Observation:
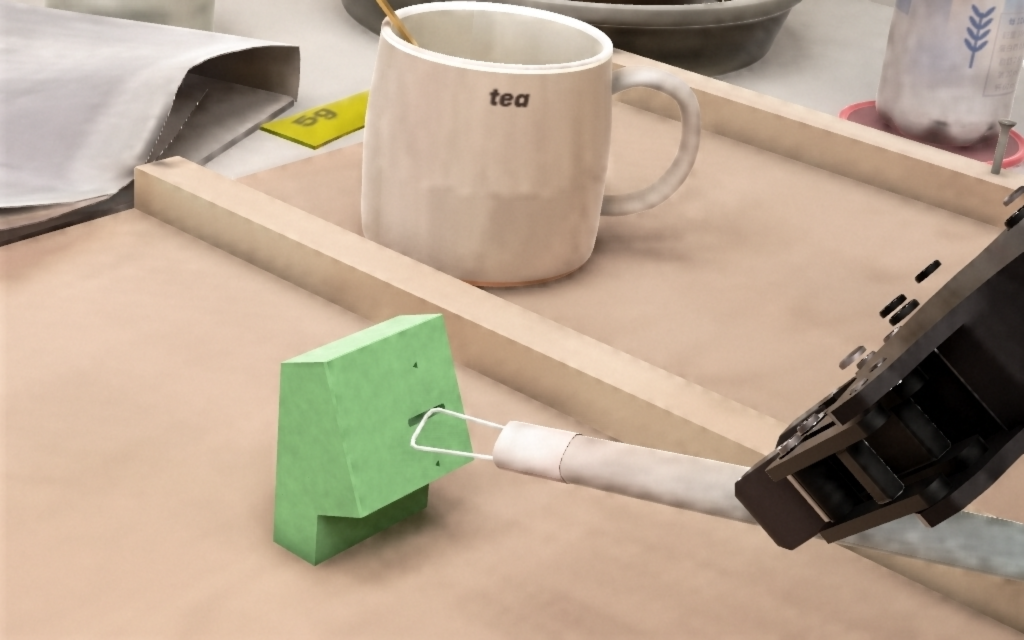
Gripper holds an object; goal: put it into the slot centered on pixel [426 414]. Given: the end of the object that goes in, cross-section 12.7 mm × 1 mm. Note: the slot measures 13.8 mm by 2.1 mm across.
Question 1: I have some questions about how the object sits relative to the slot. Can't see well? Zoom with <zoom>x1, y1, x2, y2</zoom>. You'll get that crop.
<zoom>320, 290, 560, 530</zoom>
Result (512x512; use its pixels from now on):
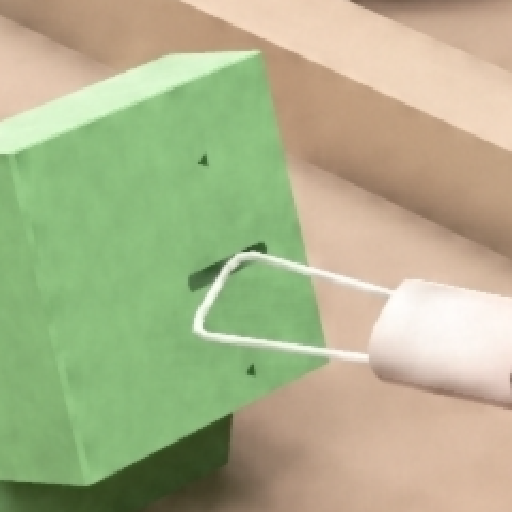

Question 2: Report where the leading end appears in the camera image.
(210, 291)

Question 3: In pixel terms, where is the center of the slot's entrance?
(227, 266)

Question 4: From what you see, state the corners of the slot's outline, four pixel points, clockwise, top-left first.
(186, 276), (264, 240), (268, 256), (190, 293)

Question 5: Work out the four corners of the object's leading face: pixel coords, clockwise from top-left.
(230, 250), (234, 255), (189, 332), (185, 327)

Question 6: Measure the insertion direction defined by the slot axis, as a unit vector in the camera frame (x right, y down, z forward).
[-0.74, 0.03, 0.67]

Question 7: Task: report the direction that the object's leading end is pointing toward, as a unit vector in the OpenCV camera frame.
[-0.79, -0.12, 0.61]

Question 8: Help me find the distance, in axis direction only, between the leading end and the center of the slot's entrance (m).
0.001

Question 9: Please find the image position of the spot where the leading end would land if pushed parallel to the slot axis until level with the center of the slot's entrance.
(202, 291)

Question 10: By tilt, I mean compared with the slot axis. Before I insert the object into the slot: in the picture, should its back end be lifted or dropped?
Lifted

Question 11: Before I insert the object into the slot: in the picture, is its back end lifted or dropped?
Dropped

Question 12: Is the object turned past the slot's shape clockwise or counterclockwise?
counterclockwise

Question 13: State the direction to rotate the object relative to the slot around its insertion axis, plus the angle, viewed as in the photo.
clockwise, 36°

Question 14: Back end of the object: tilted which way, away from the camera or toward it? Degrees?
Away from the camera, 5°

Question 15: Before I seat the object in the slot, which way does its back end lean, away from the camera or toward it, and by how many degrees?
Away from the camera, by 5 degrees.

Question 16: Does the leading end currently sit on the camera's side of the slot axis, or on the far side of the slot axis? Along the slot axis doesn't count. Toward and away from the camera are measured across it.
camera's side

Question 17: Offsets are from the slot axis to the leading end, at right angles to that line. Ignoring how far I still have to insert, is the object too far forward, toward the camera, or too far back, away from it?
It's too far forward.
